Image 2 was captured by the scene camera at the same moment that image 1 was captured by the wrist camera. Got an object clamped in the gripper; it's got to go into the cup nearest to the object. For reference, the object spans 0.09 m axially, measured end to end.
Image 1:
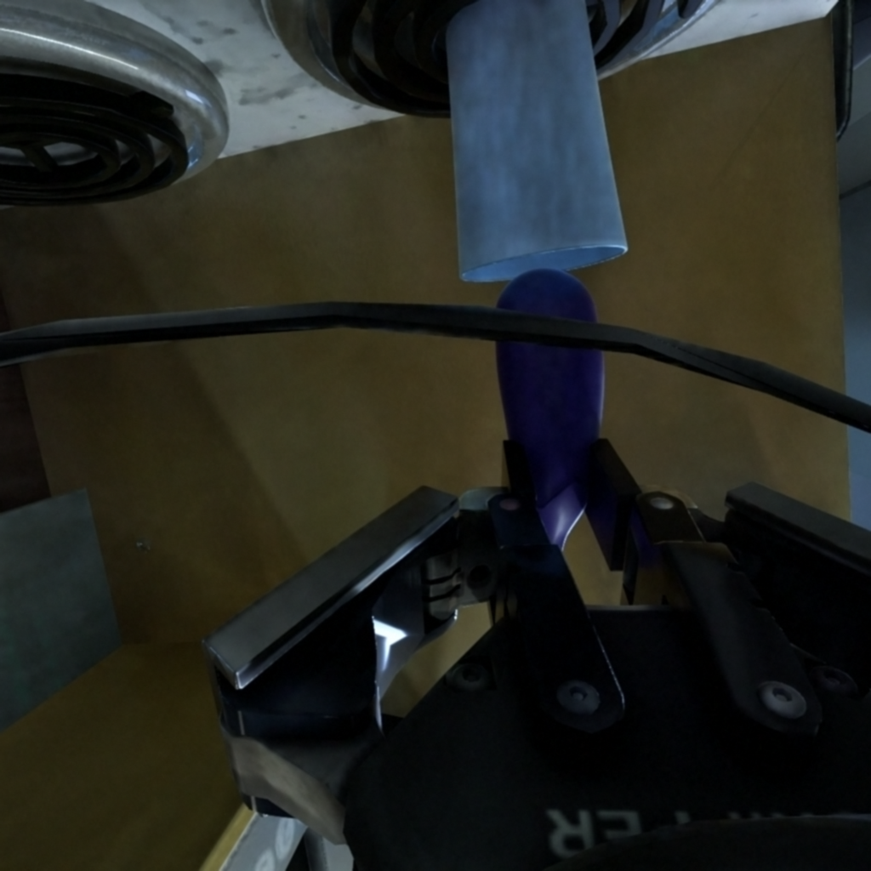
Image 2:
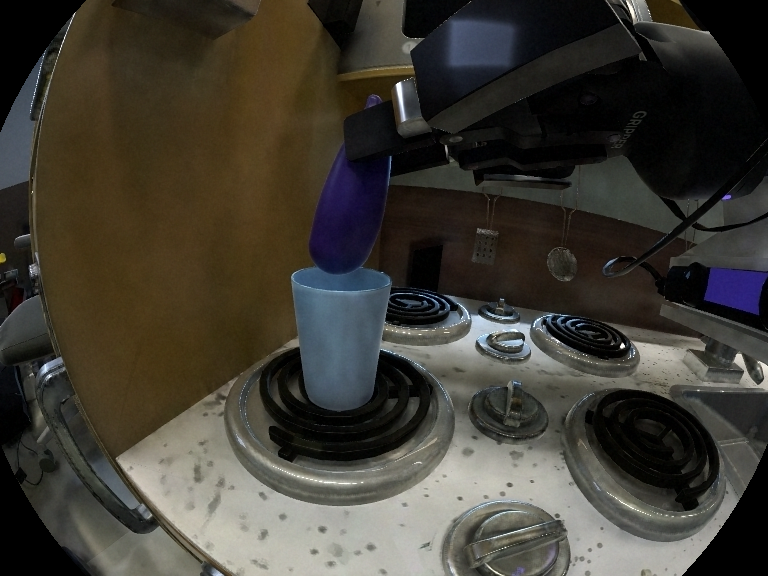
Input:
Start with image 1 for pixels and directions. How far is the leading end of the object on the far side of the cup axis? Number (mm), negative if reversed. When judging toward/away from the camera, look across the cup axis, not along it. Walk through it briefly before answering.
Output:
Image 1: leading end at (539, 270), cup at (541, 265)
Image 2: leading end at (332, 273), cup at (341, 276)
Let g be the gap along the axis, d the offset away from image 1's camera, and s the offset to the right in image 1
s ≈ -0.7 mm
In image 1 it looks 1.3 mm out along the axis: 0.99 g + 0.13 d = 1.3
In image 2 it looks -4.8 mm across the axis (right is positive): -0.89 d - 0.45 s = -4.8
Solving: g = 0.6 mm, d = 5.7 mm
So: 5.7

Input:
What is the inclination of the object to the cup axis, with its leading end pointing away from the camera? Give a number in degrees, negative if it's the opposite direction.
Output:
12

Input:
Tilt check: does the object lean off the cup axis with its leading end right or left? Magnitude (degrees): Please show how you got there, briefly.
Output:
Leading end at (539, 270)
50 mm back along its center line: (552, 433)
If it were straight, that would be at (557, 431)
The difference has a component of 4.7 px left
At about 3.32 px/mm, that's 4.7 / 3.32 = 1.4 mm
Its rear end leans asin(1.4 / 50) = 2° that way, so its leading end points right
So: 2° right
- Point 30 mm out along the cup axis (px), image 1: (552, 367)
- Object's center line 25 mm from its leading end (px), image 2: (344, 223)
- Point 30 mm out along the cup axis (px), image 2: (344, 213)
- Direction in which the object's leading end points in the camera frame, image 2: [-0.28, 0.91, 0.31]
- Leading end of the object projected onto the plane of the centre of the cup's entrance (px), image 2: (332, 274)
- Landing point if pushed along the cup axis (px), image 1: (539, 268)

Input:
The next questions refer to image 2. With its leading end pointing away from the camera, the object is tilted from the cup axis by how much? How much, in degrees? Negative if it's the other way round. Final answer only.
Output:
4

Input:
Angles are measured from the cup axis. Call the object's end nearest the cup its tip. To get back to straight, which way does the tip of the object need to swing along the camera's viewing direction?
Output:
Toward the camera
